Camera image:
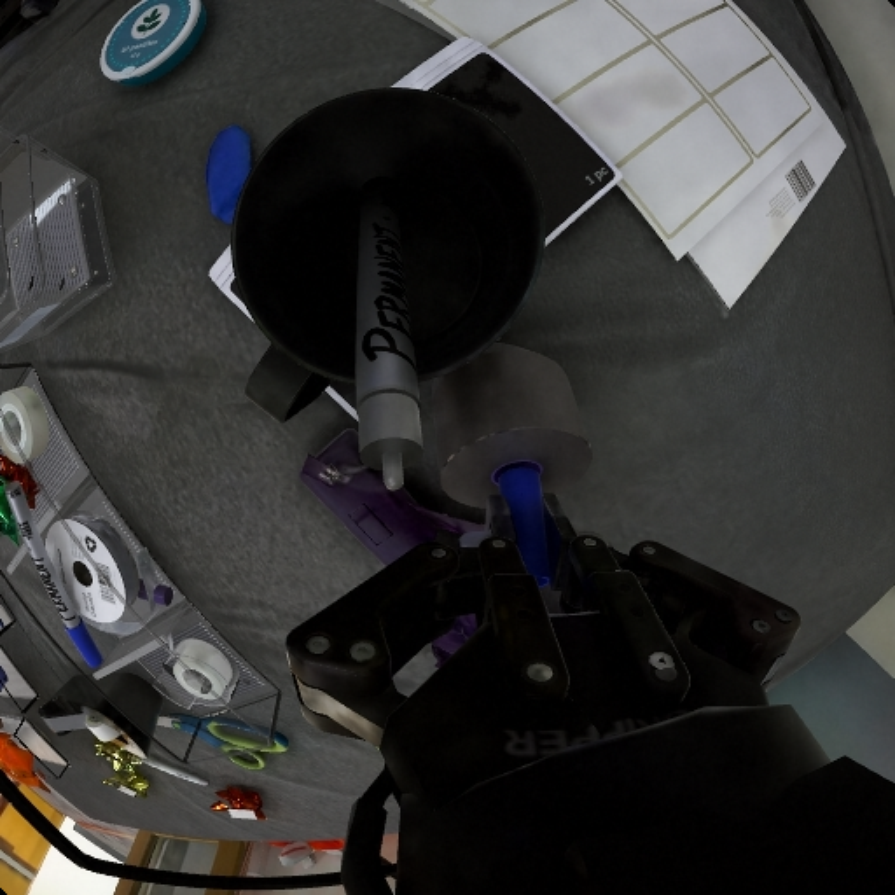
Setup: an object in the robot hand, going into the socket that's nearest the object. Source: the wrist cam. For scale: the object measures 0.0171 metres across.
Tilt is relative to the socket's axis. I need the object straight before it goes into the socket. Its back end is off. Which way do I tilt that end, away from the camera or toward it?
Away from the camera.
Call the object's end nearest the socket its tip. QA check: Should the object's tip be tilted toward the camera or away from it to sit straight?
The tip should be tilted 4° toward the camera.
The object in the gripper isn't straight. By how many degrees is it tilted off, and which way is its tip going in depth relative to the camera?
4°, tip away from the camera
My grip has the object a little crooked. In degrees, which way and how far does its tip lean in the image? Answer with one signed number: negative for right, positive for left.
-4°
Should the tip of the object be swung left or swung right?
It should be swung left.
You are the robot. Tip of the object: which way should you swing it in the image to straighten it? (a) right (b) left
b
